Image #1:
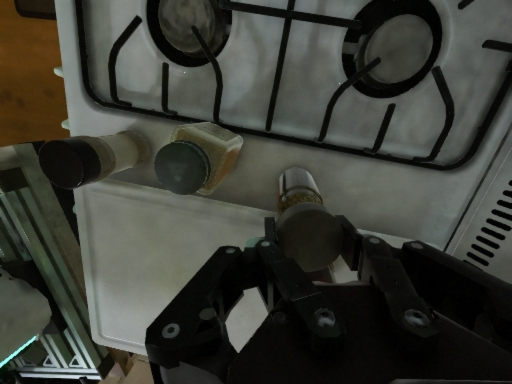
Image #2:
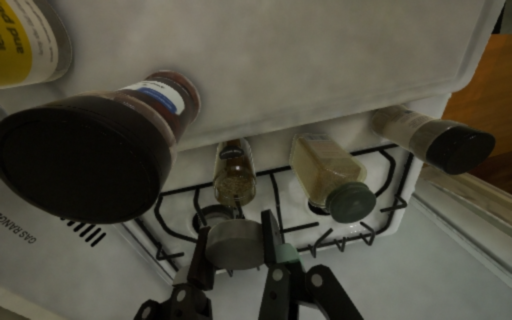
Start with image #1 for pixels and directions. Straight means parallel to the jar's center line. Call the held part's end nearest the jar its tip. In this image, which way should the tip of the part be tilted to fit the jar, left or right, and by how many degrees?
Right, 6.7 degrees
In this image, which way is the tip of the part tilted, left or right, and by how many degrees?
Left, 6.7 degrees
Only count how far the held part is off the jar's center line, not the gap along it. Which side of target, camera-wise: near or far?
Near.
